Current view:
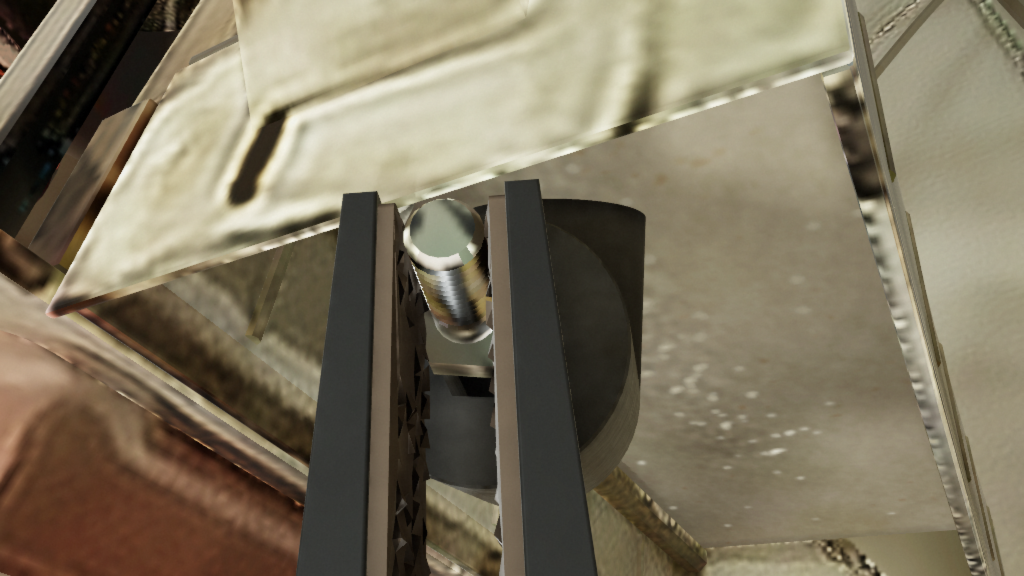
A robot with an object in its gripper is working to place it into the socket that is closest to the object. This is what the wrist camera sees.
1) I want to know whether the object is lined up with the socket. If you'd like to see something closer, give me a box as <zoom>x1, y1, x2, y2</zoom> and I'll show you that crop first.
<zoom>280, 170, 590, 480</zoom>
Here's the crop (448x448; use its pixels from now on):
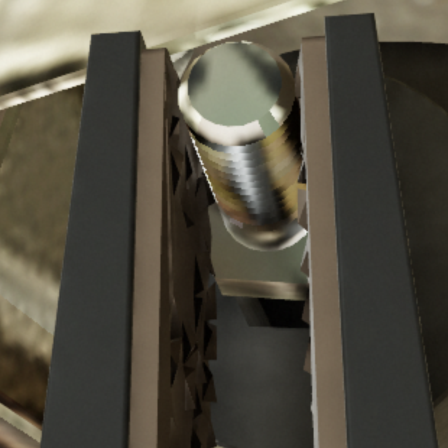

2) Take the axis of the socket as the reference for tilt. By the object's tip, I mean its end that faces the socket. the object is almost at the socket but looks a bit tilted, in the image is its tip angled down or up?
its tip is angled down.

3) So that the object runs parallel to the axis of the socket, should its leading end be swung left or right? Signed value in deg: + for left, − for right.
-7

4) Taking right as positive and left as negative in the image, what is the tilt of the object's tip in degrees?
-7°
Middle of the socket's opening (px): x=299, y=250
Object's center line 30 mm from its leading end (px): x=239, y=102
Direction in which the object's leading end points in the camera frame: [0.06, 0.40, 0.92]
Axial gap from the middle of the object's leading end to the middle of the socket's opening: 8 mm
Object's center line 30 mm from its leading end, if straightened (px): x=196, y=129
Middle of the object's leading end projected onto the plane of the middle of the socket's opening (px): x=291, y=248
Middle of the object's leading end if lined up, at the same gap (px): x=284, y=230
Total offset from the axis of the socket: 1 mm
